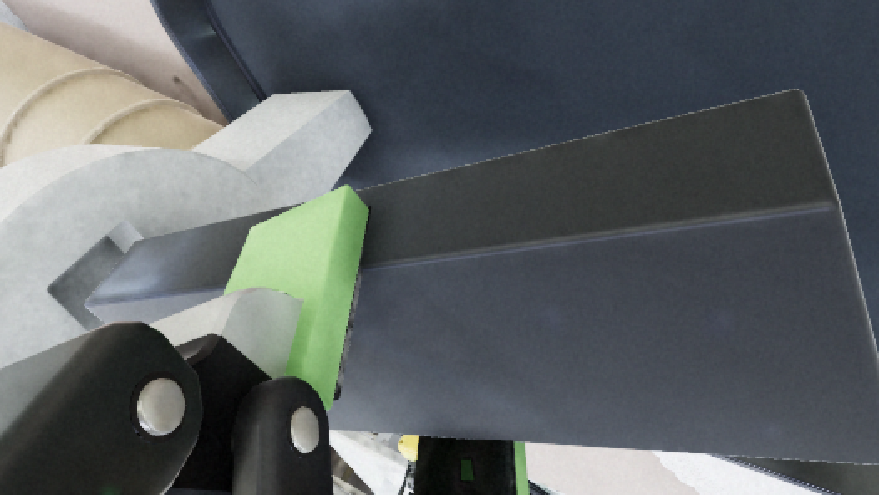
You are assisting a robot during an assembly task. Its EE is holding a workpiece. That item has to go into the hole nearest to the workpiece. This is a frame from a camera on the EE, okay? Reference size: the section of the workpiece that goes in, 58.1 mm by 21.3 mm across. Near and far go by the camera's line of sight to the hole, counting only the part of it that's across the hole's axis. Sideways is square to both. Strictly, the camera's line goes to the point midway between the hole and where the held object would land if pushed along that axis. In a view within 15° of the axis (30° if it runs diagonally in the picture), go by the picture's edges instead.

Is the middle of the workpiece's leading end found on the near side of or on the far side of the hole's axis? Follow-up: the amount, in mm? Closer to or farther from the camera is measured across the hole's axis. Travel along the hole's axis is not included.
far side, 2.5 mm
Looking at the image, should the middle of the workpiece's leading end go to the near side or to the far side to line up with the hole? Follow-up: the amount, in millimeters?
near side, 2.5 mm
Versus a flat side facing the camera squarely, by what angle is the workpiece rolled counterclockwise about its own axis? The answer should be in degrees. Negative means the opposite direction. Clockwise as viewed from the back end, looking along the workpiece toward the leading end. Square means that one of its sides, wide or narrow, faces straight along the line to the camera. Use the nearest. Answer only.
-36
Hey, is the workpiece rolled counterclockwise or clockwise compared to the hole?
counterclockwise
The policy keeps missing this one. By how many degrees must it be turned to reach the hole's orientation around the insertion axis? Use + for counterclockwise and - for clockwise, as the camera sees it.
-3°
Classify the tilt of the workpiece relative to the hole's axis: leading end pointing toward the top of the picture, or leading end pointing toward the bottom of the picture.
down
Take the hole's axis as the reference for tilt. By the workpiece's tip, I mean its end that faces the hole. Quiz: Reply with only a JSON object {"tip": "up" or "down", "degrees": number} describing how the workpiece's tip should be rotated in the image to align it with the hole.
{"tip": "up", "degrees": 15}
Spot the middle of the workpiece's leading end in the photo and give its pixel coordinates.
[188, 336]
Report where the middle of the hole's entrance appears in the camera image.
[159, 327]
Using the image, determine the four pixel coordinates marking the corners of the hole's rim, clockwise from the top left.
[41, 291], [125, 218], [248, 353], [190, 426]
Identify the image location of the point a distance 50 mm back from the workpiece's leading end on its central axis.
[319, 326]
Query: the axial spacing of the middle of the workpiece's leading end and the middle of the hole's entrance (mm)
11.2 mm
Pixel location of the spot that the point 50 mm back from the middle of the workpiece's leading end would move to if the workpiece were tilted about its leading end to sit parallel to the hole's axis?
[305, 389]
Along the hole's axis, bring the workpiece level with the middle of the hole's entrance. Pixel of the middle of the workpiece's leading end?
[168, 326]
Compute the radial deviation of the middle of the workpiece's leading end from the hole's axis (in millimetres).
2.7 mm
